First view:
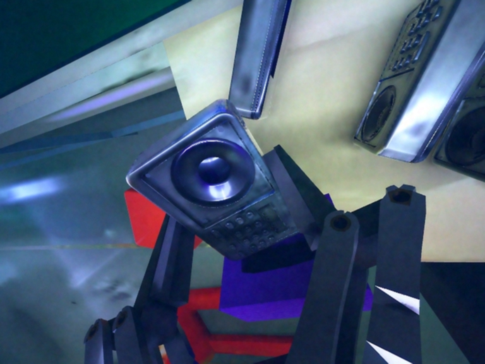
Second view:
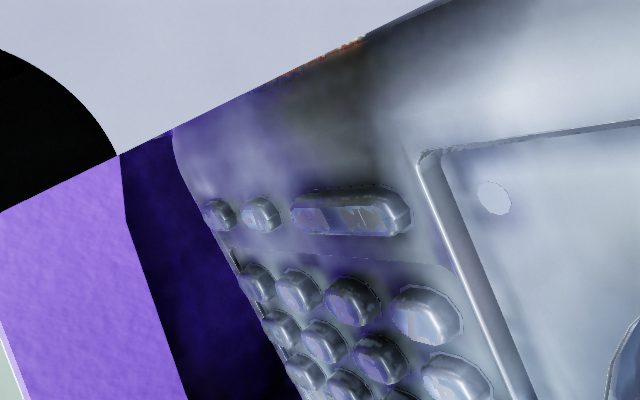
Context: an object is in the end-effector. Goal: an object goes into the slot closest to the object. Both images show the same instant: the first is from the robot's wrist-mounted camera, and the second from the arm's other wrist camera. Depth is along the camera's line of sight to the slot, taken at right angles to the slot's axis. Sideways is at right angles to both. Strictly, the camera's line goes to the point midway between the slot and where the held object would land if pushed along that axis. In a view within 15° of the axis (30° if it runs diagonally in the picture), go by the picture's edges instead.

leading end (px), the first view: x=264, y=234
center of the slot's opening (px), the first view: x=276, y=248
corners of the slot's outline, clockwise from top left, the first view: x=241, y=241, x=312, y=221, x=324, y=259, x=240, y=276
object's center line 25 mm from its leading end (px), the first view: x=250, y=219
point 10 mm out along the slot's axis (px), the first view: x=271, y=243
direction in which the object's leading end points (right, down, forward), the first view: [0.51, 0.65, 0.56]
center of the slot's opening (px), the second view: x=249, y=302
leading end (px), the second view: x=314, y=273
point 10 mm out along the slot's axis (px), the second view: x=273, y=308
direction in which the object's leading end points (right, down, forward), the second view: [-0.55, 0.03, 0.83]
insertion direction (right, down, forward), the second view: [-0.54, 0.04, 0.84]
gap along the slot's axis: 14.9 mm
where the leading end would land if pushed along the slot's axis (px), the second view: x=274, y=268
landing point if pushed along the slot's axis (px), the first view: x=271, y=242
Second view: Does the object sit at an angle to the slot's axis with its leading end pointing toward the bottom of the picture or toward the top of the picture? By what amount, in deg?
0°
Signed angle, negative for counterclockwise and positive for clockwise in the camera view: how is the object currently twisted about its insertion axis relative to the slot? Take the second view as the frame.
-11°
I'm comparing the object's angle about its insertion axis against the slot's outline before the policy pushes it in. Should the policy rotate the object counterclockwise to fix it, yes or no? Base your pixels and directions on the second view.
No.
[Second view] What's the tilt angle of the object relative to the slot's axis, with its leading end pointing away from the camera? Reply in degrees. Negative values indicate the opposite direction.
-1
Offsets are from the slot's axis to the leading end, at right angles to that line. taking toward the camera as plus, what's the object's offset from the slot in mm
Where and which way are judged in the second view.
-4.0 mm
